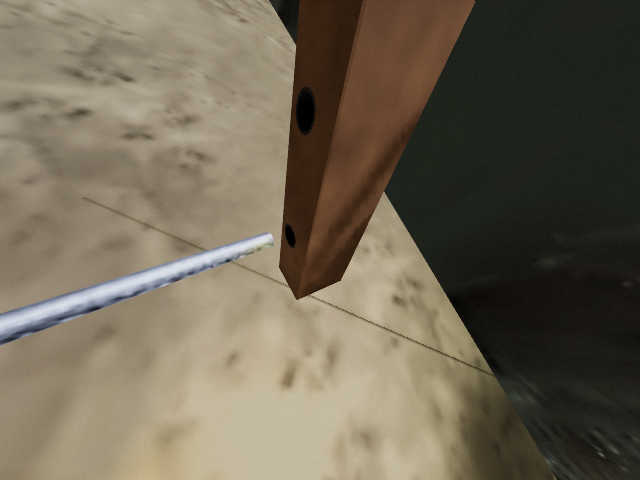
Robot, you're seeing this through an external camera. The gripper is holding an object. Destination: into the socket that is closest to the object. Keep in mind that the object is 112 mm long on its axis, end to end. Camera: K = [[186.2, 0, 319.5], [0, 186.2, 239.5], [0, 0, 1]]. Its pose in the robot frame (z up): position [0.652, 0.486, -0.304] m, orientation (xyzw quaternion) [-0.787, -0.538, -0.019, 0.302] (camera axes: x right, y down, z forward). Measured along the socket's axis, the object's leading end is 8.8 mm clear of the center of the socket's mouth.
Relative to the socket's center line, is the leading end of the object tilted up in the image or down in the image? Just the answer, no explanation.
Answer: Up
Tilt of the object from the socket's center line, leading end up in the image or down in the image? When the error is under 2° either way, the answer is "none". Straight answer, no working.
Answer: Up
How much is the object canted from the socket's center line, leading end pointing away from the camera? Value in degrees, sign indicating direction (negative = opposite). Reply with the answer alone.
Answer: 8.6
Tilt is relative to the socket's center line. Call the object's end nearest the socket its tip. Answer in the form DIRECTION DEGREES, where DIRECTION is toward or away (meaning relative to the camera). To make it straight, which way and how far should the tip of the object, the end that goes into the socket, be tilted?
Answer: toward 8.6
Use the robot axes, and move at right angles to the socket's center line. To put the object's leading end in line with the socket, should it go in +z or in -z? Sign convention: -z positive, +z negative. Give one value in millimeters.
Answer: 2
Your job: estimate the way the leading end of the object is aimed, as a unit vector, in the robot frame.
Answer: [-0.13, 0.99, -0.10]
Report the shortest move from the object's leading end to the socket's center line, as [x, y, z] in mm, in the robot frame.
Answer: [0.1, 0.0, -1.5]
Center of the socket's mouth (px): (289, 236)
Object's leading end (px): (270, 239)
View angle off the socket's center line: 68.8°
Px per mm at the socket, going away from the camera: 0.8
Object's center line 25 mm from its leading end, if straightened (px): (198, 256)
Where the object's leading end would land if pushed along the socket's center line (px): (290, 234)
